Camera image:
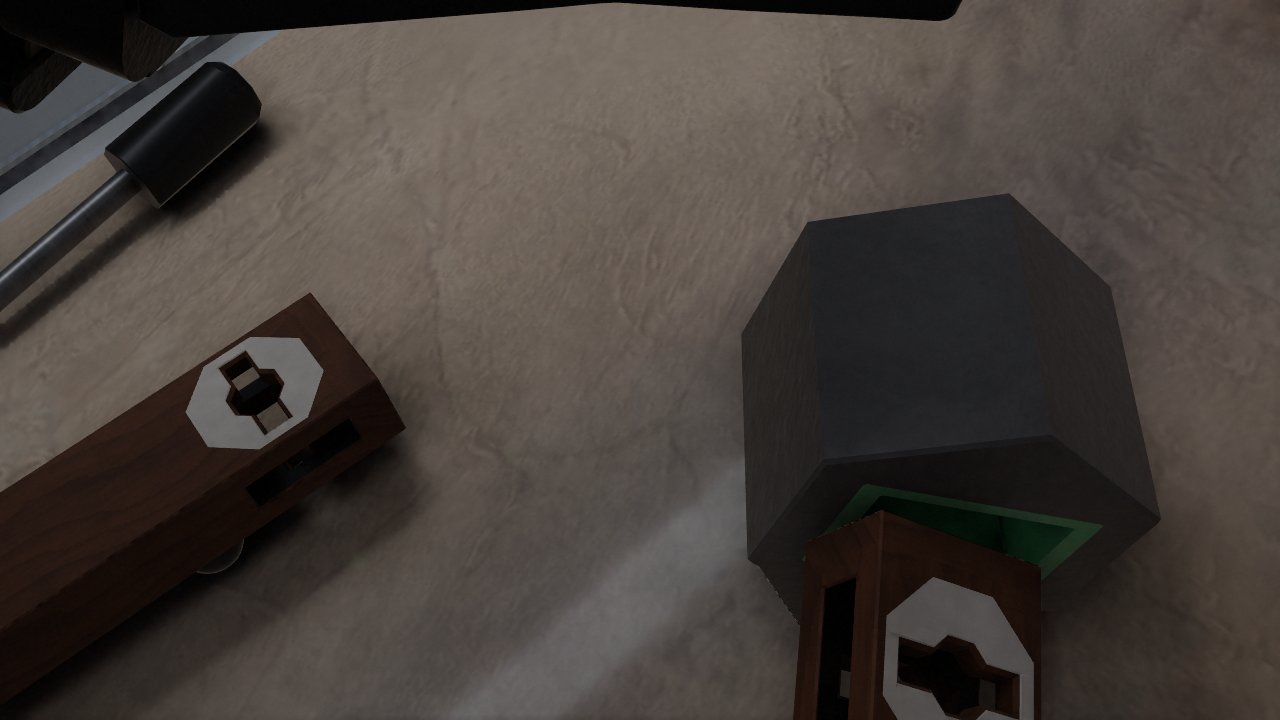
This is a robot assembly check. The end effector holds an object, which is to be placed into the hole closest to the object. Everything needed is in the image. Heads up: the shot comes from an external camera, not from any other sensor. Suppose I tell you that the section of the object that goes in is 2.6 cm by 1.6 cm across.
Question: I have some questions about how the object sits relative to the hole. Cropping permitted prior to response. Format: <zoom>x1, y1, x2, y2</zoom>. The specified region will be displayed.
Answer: <zoom>730, 270, 1180, 720</zoom>
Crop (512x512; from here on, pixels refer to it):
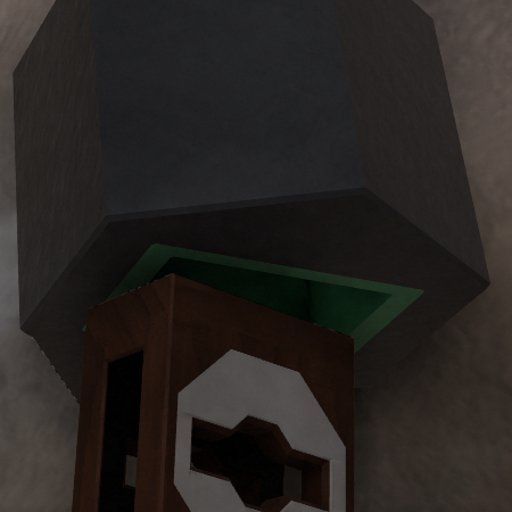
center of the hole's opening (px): x=249, y=311
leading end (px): x=220, y=322
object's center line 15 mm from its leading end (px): x=215, y=450
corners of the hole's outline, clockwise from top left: x=171, y=255, x=393, y=294, x=319, y=361, x=110, y=327
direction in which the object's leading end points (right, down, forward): [0.13, -0.88, 0.46]
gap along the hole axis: 4 mm
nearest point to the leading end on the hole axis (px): x=252, y=341
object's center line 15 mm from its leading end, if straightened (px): x=233, y=444

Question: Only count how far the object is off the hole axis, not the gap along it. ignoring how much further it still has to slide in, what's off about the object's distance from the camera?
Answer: it's too close

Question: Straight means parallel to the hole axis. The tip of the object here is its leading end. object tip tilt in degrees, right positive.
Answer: 8

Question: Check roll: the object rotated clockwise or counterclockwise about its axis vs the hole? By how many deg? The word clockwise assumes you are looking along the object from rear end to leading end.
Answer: clockwise, 14°

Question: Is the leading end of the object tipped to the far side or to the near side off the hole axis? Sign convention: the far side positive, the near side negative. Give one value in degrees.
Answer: -7

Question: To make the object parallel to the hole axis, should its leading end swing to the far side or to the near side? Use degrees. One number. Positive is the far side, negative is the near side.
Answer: 7
